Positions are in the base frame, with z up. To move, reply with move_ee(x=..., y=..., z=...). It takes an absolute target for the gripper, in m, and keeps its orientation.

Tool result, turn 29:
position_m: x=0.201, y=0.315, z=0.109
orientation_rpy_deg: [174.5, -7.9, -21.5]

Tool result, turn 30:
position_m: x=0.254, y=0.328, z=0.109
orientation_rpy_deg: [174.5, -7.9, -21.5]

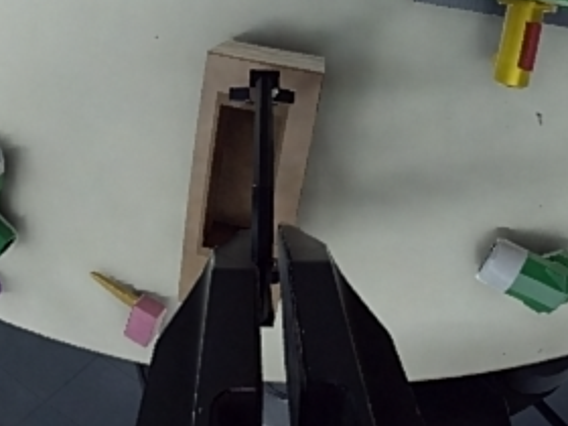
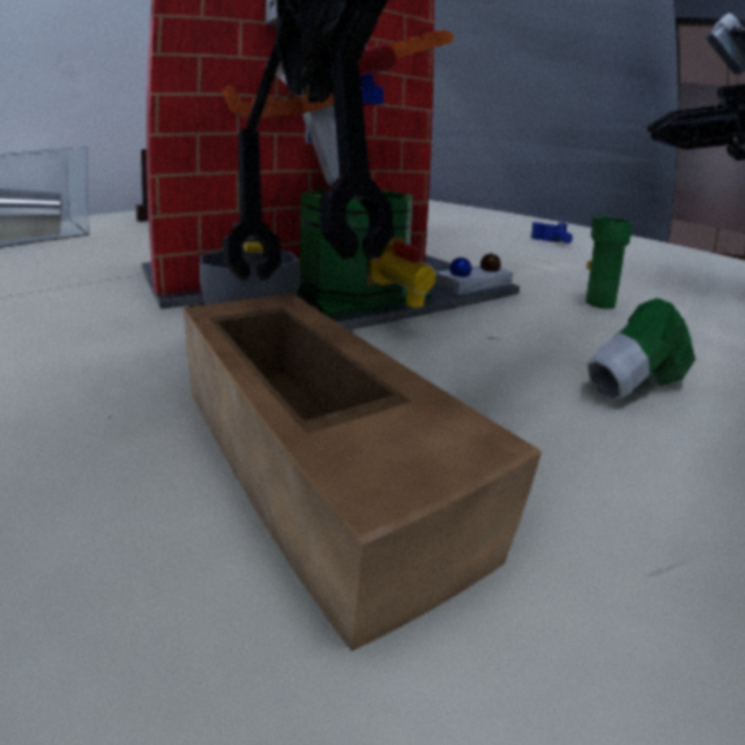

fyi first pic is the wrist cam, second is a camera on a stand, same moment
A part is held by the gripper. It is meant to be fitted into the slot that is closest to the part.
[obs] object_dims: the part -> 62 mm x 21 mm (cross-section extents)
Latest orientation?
[174.5, -7.9, -21.5]
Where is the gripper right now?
x=0.254, y=0.328, z=0.109
